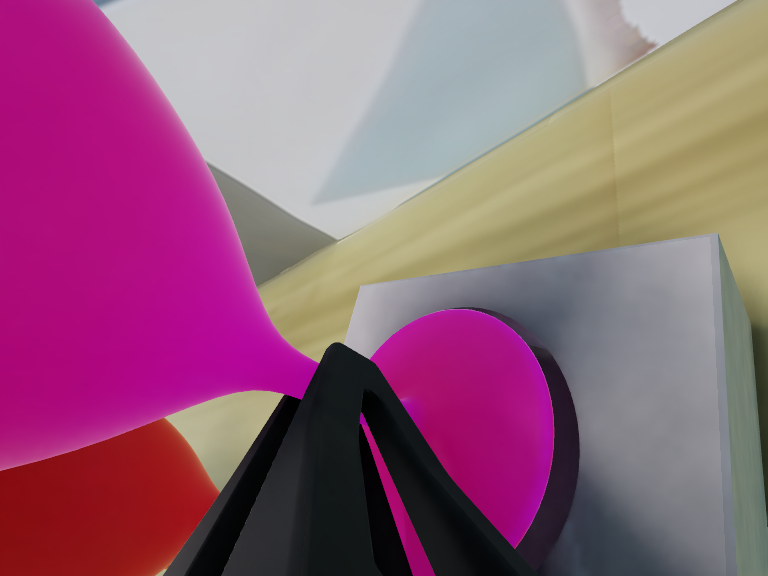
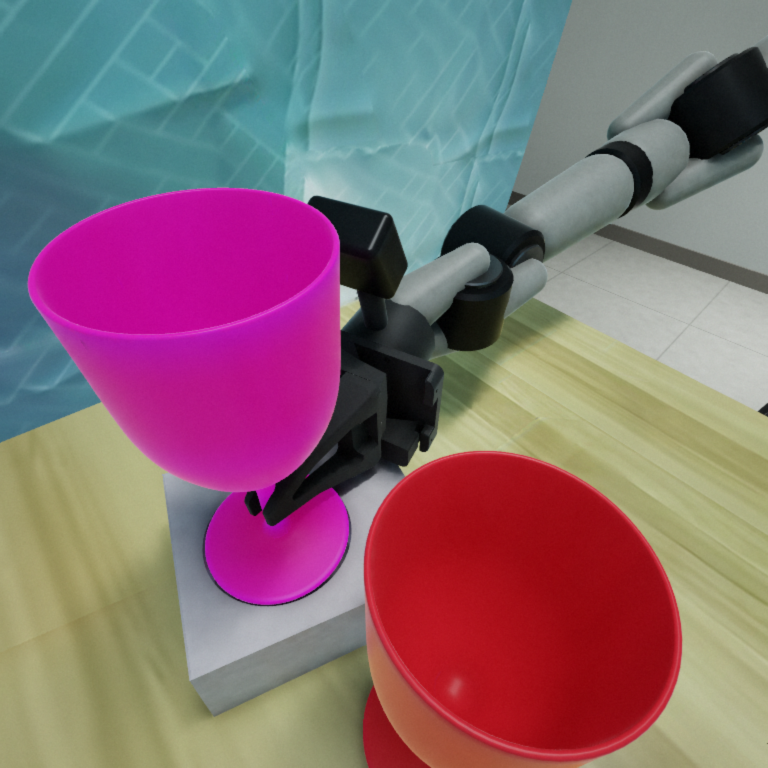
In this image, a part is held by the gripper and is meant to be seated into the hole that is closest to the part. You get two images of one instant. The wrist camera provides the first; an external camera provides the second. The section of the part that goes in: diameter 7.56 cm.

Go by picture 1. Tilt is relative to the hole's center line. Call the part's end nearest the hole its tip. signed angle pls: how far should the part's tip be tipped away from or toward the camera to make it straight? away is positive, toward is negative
+3°

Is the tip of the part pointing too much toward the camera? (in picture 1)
Yes

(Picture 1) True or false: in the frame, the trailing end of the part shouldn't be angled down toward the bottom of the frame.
False

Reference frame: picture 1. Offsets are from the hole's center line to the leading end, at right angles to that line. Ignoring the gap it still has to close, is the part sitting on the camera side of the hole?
No
